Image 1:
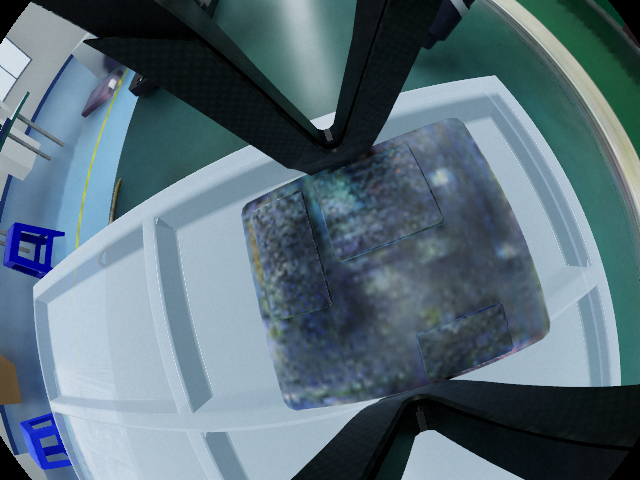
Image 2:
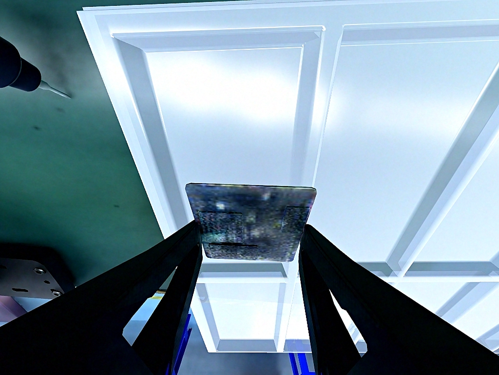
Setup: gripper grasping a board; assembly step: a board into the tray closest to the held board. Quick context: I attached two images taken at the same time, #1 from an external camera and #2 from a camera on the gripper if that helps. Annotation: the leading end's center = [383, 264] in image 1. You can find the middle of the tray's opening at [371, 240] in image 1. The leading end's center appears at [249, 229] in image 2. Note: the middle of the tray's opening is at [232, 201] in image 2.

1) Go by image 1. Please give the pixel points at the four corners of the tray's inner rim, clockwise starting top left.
[152, 216], [498, 92], [592, 266], [192, 415]
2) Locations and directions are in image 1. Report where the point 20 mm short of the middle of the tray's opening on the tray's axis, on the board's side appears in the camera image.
[373, 220]
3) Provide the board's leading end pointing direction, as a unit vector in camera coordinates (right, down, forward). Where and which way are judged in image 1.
[0.35, 0.21, 0.91]
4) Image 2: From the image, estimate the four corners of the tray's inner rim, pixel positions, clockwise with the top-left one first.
[112, 36], [324, 28], [288, 278], [191, 278]
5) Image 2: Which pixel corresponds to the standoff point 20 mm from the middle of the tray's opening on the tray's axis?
[229, 222]
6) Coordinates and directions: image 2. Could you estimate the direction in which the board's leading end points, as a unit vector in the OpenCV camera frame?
[0.04, -0.66, 0.75]
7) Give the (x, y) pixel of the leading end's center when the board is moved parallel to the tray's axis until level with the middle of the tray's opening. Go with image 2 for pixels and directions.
[250, 203]
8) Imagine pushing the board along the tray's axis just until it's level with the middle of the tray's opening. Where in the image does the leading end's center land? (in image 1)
[378, 275]
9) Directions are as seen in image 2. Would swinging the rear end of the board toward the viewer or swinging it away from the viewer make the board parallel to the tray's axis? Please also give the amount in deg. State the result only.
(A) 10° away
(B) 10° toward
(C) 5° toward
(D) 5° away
B
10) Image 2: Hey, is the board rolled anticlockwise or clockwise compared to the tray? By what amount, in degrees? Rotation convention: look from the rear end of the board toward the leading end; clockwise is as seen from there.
2° clockwise
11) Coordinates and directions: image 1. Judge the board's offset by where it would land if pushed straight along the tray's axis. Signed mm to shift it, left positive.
1.7 mm
